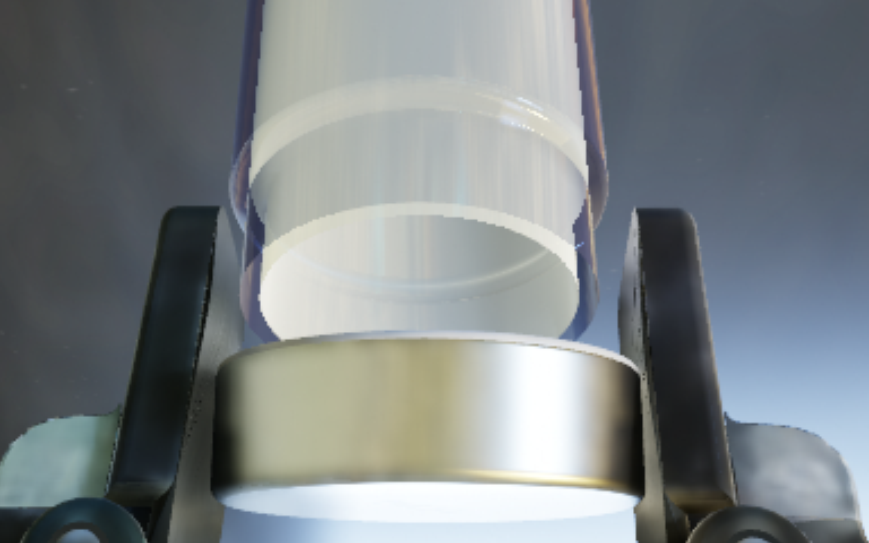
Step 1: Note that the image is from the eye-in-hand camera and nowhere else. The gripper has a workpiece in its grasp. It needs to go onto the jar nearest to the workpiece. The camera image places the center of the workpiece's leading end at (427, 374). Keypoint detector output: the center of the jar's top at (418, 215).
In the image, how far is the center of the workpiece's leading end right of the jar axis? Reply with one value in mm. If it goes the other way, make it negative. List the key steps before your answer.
Leading end at (427, 374), jar at (418, 215)
Gap along the axis ≈ 20.8 mm
Pushed straight on, it lands at (426, 214)
Its miss has a component of 7.6 px right
Scale that way ≈ 8.66 px/mm
Offset = 7.6 / 8.66 = 0.9 mm
Answer: +0.9
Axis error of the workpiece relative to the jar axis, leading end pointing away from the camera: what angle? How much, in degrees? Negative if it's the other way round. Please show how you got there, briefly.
If it were straight, the workpiece would be seen about 62° from end-on
It's seen about 79° from end-on
Its back end leans 79 - 62 = 17° away from the camera, so its leading end points toward the camera
Answer: -17
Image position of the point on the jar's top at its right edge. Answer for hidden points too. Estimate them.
(603, 214)
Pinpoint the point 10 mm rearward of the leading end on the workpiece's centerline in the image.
(427, 469)
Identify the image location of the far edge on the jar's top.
(419, 309)
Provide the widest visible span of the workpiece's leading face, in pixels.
424
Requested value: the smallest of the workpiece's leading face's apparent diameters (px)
79
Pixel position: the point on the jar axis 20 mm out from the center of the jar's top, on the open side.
(419, 369)
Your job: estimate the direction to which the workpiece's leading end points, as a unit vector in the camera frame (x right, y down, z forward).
[0.01, -0.95, 0.30]
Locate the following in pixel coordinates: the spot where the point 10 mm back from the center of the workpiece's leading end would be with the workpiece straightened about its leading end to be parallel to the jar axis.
(428, 461)
